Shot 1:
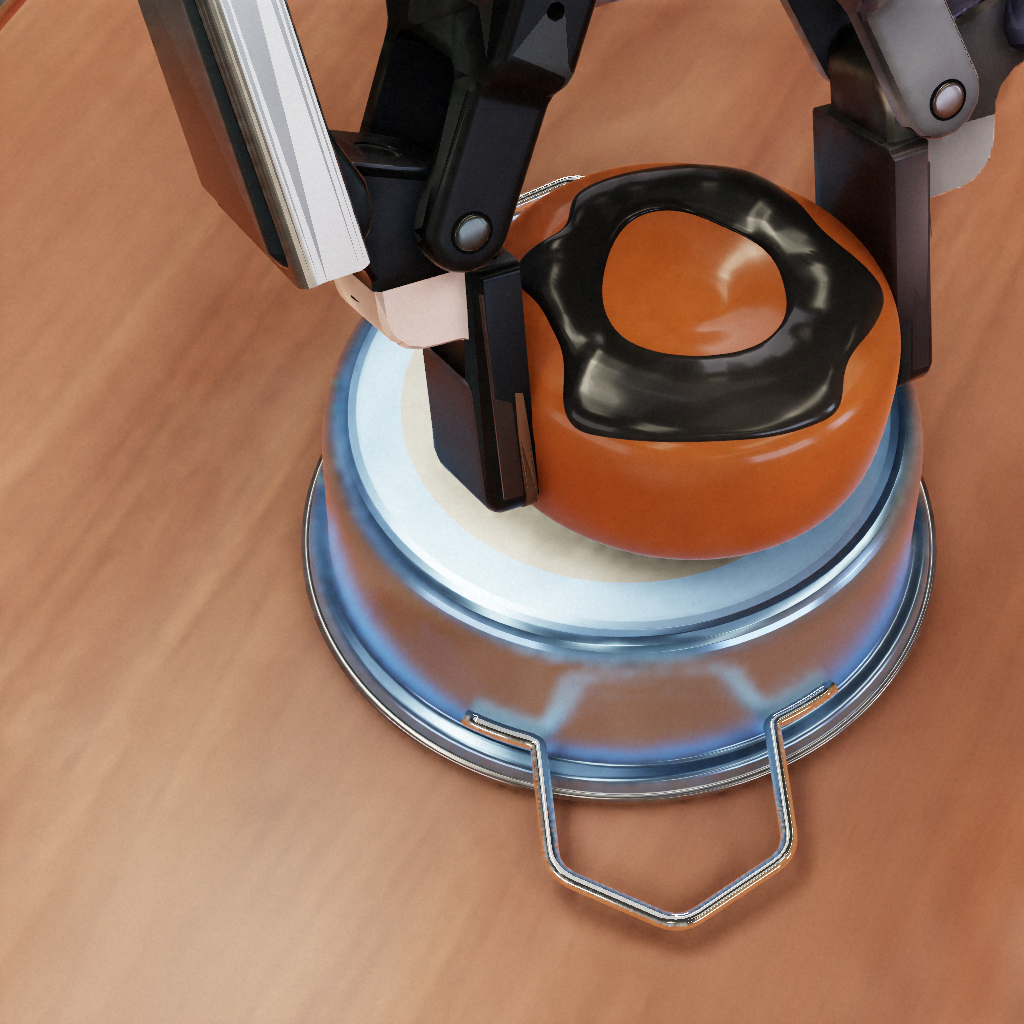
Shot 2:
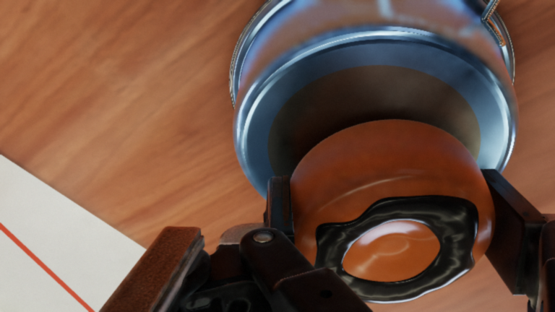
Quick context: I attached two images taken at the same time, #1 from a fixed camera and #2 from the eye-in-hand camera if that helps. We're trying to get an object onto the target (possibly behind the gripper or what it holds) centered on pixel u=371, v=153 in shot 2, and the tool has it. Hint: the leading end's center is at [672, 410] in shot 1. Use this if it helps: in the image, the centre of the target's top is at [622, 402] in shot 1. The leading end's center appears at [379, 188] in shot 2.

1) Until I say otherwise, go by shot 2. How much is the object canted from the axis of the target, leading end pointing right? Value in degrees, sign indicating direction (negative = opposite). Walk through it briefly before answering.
Leading end at [379, 188]
20 mm back along its center line: [390, 238]
If it were straight, that would be at [383, 238]
The difference has a component of 6.9 px right
At about 3.52 px/mm, that's 6.9 / 3.52 = 2.0 mm
Its back end leans asin(2.0 / 20) = 6° that way, so its leading end points left
=> -6

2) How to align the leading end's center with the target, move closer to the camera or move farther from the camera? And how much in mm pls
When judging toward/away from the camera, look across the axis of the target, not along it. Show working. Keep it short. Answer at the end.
Shot 2: leading end at [379, 188], target at [371, 153]
Shot 1: leading end at [672, 410], target at [622, 402]
Let g be the gap along the axis, d the offset away from shot 2's camera, and s the offset to the right in shot 2
s ≈ 1.8 mm
In shot 2 it looks 11.5 mm out along the axis: 0.68 g + 0.73 d - 0.01 s = 11.5
In shot 1 it looks -1.0 mm out along the axis: 0.64 g - 0.62 d + 0.46 s = -1.0
Solving: g = 6.5 mm, d = 9.7 mm
=> 9.7 mm closer

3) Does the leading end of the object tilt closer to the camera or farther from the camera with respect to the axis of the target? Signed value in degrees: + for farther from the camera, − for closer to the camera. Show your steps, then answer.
If it were straight, the object would be seen about 47° from end-on
It's seen about 47° from end-on
Its back end leans 47 - 47 = 0°
=> 0
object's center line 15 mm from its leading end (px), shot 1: [684, 337]
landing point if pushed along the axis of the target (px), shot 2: [378, 174]
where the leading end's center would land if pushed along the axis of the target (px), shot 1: [670, 439]

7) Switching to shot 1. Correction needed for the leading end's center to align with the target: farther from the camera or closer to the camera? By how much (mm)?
6.5 mm farther

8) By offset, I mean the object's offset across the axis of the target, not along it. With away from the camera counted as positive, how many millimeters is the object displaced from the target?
-6.5 mm
